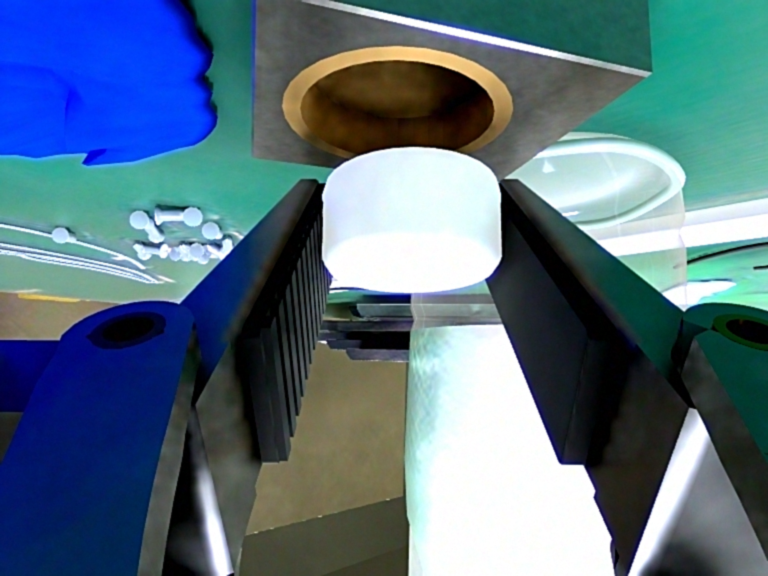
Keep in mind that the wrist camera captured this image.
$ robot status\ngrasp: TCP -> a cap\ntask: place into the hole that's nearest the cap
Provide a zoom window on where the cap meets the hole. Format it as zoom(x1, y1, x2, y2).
zoom(230, 0, 560, 330)
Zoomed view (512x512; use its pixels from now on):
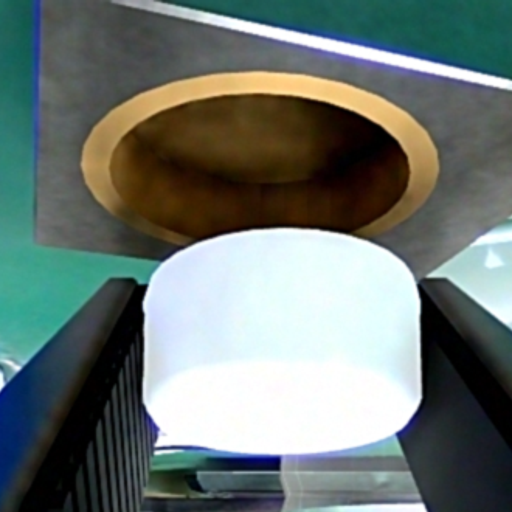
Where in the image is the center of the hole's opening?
(258, 185)
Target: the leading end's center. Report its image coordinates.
(279, 299)
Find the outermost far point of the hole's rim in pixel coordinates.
(259, 247)
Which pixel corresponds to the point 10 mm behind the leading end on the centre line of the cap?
(280, 370)
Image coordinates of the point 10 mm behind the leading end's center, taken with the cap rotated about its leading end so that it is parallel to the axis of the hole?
(278, 372)
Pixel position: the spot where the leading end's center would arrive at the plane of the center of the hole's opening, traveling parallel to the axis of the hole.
(281, 216)
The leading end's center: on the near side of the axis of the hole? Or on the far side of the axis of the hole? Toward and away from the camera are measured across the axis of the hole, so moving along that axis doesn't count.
Far side
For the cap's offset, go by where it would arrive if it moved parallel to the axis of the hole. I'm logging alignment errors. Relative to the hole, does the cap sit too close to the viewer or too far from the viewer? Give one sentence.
It sits too far from the viewer.
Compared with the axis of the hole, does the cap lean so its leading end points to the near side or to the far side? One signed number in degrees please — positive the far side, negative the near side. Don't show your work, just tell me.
6
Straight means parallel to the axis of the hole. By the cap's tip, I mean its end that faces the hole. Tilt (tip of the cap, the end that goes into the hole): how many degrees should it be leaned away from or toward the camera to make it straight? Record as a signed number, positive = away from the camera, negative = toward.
-6°
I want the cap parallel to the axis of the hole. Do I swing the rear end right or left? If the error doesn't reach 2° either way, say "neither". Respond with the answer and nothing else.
neither
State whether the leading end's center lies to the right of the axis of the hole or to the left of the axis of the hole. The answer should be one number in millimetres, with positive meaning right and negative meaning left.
3.0
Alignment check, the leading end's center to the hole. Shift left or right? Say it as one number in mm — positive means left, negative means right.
3.0
